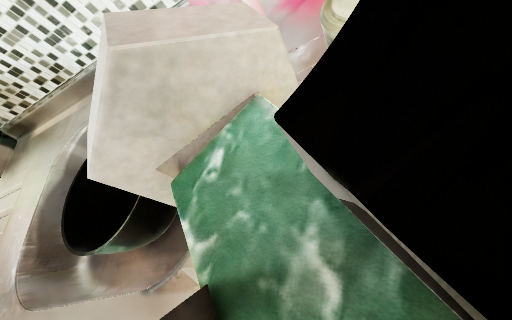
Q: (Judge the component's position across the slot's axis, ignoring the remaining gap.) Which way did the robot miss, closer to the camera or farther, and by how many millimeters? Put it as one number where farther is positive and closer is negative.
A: +1.6 mm
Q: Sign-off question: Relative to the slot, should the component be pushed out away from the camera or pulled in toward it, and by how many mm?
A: In toward the camera, 1.6 mm
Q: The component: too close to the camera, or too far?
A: Too far
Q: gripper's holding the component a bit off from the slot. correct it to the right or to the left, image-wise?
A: to the left
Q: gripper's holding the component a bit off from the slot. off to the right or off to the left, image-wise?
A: to the right
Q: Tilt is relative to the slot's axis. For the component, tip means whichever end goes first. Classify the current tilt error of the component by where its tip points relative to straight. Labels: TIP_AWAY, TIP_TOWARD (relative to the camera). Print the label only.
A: TIP_AWAY
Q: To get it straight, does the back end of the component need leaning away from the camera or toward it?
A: Away from the camera
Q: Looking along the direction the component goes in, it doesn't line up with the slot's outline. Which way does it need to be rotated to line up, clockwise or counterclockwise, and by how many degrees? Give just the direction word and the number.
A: clockwise 5.9
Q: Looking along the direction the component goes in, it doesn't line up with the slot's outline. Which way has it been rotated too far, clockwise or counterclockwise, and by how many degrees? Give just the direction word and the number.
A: counterclockwise 5.9
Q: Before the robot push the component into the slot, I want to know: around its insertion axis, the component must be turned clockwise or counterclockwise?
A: Clockwise
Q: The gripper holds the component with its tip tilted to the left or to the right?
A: The tip is tilted to the left.
